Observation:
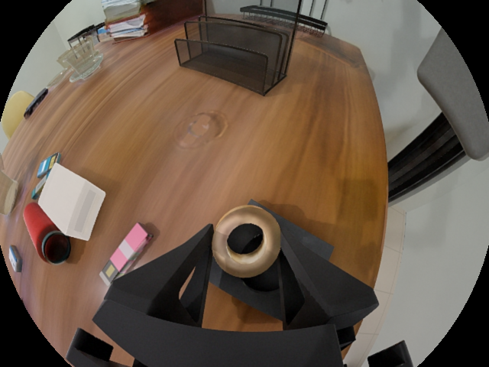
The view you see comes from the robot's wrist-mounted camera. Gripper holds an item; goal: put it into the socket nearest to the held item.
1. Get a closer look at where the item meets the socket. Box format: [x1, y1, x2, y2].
[160, 130, 360, 330]
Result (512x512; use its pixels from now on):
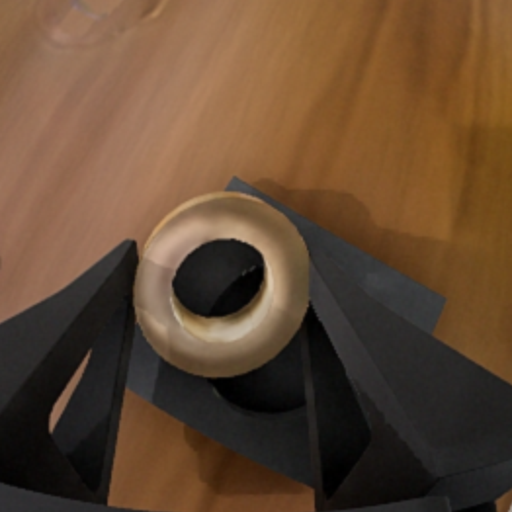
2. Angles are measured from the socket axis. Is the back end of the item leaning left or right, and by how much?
Left, 3.4°
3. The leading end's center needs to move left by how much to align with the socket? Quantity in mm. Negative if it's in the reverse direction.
-20
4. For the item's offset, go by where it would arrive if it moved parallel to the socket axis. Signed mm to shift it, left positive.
-20 mm
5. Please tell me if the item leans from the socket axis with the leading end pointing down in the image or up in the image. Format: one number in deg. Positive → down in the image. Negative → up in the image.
-19.6
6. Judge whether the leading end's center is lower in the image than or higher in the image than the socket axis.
higher
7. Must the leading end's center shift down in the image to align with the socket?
yes
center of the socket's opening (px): (284, 339)
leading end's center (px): (217, 273)
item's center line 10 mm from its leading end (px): (216, 283)
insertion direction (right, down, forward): [-0.04, 0.40, 0.92]
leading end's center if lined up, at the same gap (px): (292, 340)
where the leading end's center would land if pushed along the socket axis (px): (215, 277)
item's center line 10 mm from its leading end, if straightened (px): (218, 269)
